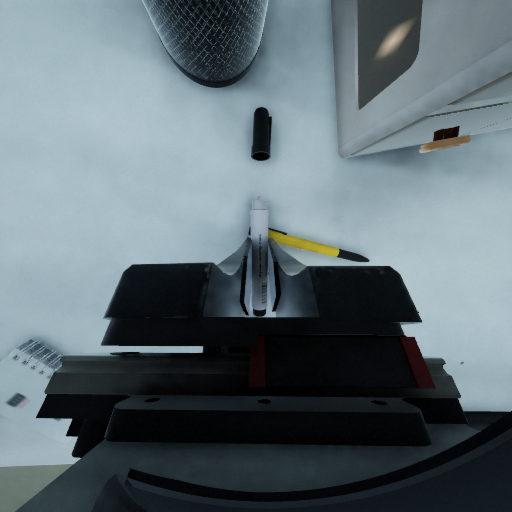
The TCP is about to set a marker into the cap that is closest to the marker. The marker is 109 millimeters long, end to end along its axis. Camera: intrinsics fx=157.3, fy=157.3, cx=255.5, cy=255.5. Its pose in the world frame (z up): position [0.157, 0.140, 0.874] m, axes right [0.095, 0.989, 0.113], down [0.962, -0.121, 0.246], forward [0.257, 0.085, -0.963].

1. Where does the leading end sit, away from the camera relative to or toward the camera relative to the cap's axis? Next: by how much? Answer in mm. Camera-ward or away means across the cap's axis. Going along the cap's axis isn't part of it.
0 mm

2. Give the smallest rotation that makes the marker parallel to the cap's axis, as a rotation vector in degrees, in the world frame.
[0, 0, -1]

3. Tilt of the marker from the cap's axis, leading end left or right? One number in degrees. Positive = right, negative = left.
-1

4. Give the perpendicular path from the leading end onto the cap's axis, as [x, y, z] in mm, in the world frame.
[0.1, 0.5, -0.1]

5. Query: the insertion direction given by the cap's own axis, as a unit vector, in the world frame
[-0.99, 0.12, -0.11]
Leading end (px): [259, 195]
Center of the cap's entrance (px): [260, 156]
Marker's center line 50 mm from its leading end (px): [259, 252]
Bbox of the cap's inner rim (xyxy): [252, 152, 269, 160]
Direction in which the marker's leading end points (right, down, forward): [0.00, -0.99, -0.14]
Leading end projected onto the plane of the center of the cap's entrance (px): [260, 156]
